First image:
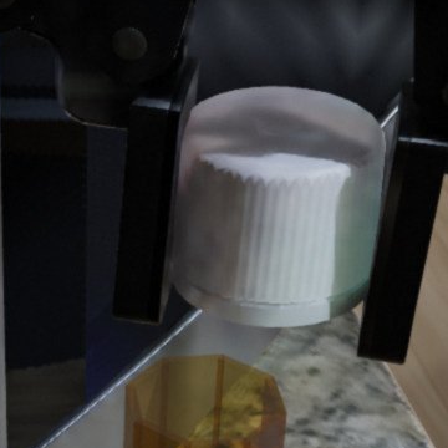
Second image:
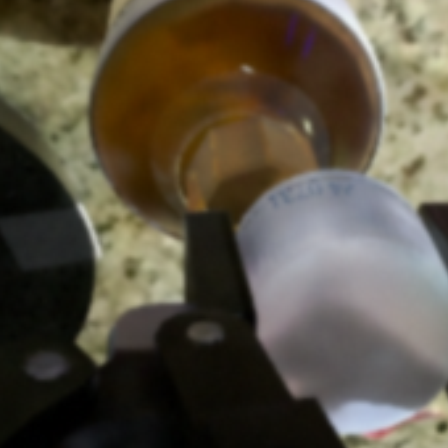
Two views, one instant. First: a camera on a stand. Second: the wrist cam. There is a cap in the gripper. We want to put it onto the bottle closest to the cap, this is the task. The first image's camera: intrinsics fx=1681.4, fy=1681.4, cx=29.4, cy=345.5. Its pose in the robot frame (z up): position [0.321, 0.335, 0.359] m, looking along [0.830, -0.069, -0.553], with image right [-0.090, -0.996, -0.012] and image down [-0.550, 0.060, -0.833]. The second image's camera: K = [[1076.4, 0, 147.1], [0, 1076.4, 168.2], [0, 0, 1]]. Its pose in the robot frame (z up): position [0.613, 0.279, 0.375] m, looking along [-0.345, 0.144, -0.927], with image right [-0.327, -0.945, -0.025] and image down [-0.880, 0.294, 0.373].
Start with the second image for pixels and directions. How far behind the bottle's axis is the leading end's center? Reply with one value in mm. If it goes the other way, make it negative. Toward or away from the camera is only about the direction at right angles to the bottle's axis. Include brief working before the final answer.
The second image: leading end at (329, 262), bottle at (263, 227)
The first image: leading end at (270, 274), bottle at (205, 397)
Let g be the gap along the axis, d the offset away from the second image's camera, and s the offset to the right in the second image
s ≈ 9.1 mm
In the second image it looks 7.0 mm out along the axis: 0.43 g + 0.9 d - 0.05 s = 7.0
In the first image it looks 19.2 mm out along the axis: 0.82 g - 0.57 d + 0.07 s = 19.2
Solving: g = 21.3 mm, d = -1.9 mm
So: -1.9

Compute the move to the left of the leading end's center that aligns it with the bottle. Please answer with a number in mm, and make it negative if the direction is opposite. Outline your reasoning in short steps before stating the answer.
Leading end at (329, 262), bottle at (263, 227)
Gap along the axis ≈ 21.4 mm
Pushed straight on, it lands at (312, 205)
Its miss has a component of 53.3 px to the right
Scale that way ≈ 5.84 px/mm
Offset = 53.3 / 5.84 = 9.1 mm
So: 9.1

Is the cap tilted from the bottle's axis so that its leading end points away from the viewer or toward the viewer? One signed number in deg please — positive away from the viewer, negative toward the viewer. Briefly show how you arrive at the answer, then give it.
Leading end at (329, 262)
20 mm back along its center line: (346, 327)
If it were straight, that would be at (348, 329)
The difference has a component of 2.3 px toward the viewer
At about 6.39 px/mm, that's 2.3 / 6.39 = 0.4 mm
Its tail end leans asin(0.4 / 20) = 1° that way, so its leading end points away from the viewer
So: 1

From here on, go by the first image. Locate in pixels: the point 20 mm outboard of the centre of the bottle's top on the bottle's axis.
(211, 289)

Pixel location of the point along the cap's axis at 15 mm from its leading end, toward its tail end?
(275, 186)

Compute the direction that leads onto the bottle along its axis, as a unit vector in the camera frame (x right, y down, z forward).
[0.01, 0.83, 0.55]

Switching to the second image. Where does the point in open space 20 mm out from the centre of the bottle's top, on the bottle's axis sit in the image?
(272, 281)

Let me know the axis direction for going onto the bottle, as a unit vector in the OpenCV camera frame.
[0.03, -0.37, 0.93]

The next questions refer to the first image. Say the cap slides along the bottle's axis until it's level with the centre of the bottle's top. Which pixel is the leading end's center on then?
(261, 389)

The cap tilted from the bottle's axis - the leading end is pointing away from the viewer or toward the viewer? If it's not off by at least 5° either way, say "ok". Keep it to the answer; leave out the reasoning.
ok

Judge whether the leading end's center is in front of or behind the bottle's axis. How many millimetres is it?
3.2 mm behind

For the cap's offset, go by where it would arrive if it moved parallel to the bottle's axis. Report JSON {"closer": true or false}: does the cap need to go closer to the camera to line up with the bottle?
{"closer": true}
